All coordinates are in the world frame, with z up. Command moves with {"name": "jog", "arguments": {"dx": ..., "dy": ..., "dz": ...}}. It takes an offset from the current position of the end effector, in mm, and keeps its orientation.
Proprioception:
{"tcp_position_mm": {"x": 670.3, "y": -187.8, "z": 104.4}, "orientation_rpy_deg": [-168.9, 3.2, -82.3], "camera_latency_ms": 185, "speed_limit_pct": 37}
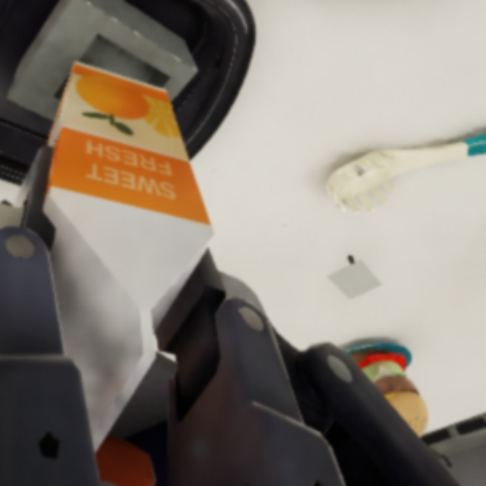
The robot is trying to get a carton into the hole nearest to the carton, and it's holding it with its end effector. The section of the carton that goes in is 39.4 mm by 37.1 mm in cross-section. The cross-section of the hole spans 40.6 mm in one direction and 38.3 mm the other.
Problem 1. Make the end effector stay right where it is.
{"name": "jog", "arguments": {"dx": 0.0, "dy": 0.0, "dz": 0.0}}

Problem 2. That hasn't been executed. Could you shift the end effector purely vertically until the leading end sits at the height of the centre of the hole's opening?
{"name": "jog", "arguments": {"dx": 0.0, "dy": 0.0, "dz": -20.2}}

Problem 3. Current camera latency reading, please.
185 ms
